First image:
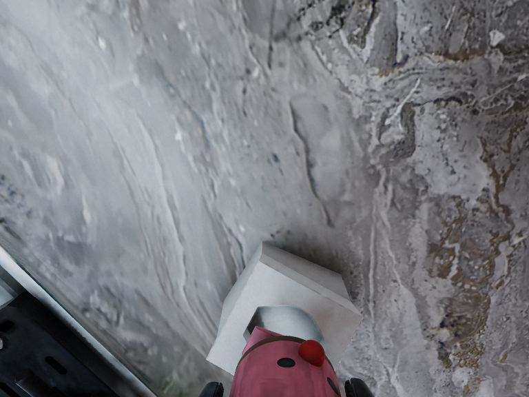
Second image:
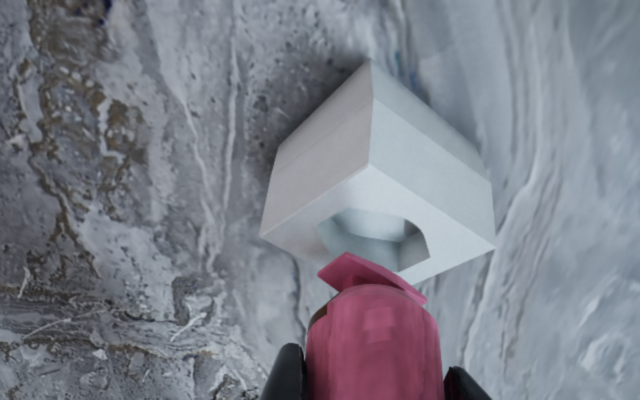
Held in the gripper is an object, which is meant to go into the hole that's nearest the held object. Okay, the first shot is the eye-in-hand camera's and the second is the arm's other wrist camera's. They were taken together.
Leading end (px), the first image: [284, 355]
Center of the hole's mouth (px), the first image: [285, 340]
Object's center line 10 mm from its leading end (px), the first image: [284, 372]
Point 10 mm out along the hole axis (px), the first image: [285, 350]
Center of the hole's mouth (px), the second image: [373, 242]
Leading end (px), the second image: [373, 282]
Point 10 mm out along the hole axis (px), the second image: [371, 272]
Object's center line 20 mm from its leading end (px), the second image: [372, 346]
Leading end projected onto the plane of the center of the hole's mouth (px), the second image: [375, 241]
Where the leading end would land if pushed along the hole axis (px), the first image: [283, 341]
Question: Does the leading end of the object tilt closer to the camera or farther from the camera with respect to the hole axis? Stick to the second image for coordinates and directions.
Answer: Farther
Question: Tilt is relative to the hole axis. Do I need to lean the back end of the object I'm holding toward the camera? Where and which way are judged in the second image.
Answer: No.
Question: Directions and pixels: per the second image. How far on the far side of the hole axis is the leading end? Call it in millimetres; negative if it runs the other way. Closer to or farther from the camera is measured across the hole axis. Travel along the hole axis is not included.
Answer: -0.2
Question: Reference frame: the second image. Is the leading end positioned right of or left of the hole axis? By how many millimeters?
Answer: 0.5 mm right
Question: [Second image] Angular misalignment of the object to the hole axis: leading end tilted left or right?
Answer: Left
